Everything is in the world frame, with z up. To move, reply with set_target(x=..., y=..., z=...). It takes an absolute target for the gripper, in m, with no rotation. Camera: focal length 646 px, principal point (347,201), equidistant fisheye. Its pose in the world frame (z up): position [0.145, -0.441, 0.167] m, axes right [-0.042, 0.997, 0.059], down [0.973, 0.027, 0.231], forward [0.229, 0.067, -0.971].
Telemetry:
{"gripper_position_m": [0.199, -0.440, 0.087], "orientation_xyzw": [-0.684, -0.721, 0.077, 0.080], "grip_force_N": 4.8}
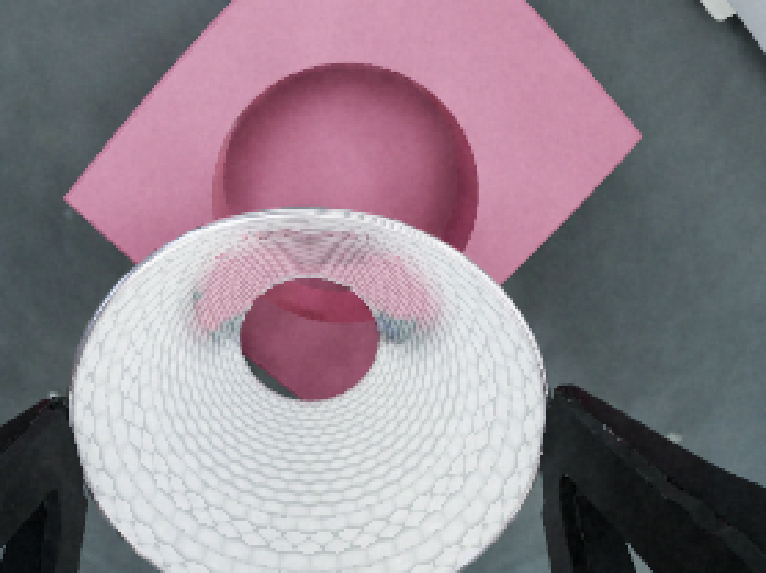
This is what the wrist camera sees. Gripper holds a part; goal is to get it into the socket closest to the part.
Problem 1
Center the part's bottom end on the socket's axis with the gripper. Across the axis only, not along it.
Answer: set_target(x=0.171, y=-0.433, z=0.087)
